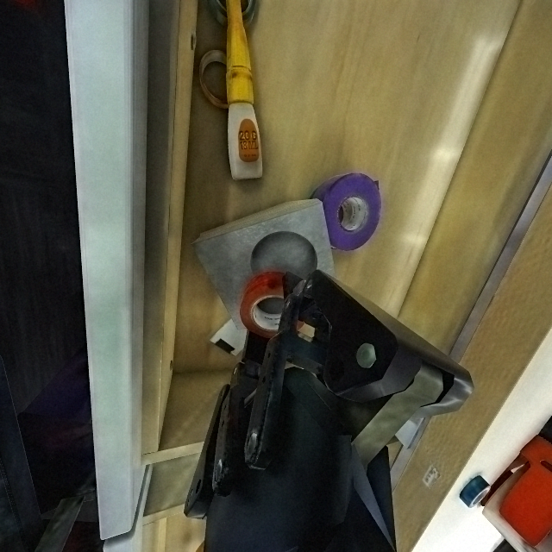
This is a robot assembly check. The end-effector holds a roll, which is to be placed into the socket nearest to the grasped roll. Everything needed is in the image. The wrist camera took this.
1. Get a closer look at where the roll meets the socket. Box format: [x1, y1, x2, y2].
[200, 190, 390, 380]
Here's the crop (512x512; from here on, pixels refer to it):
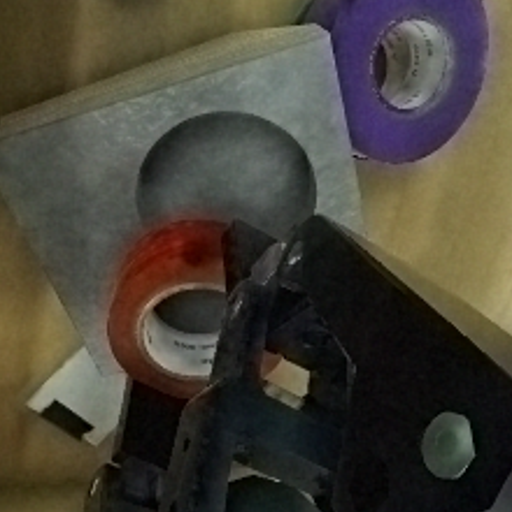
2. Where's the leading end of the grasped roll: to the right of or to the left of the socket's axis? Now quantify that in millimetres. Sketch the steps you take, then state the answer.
Leading end at (199, 293), socket at (225, 201)
Gap along the axis ≈ 5.1 mm
Pushed straight in, it lands at (199, 284)
Its miss has a component of 26.1 px to the left
Scale that way ≈ 3.26 px/mm
Offset = 26.1 / 3.26 = 8.0 mm
Answer: 8.0 mm left
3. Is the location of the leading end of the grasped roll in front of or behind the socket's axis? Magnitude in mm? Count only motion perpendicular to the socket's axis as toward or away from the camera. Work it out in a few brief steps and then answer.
Leading end at (199, 293), socket at (225, 201)
Gap along the axis ≈ 5.1 mm
Pushed straight in, it lands at (199, 284)
Its miss has a component of 82.0 px away from the viewer
Scale that way ≈ 2.82 px/mm
Offset = 82.0 / 2.82 = 29.1 mm
Answer: 29.1 mm behind
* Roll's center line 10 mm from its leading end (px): (199, 313)
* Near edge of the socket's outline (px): (225, 111)
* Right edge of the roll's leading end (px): (285, 292)
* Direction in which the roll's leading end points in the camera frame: [0.00, -0.49, 0.87]
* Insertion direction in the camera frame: [0.01, -0.47, 0.88]
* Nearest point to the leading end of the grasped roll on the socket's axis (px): (225, 209)
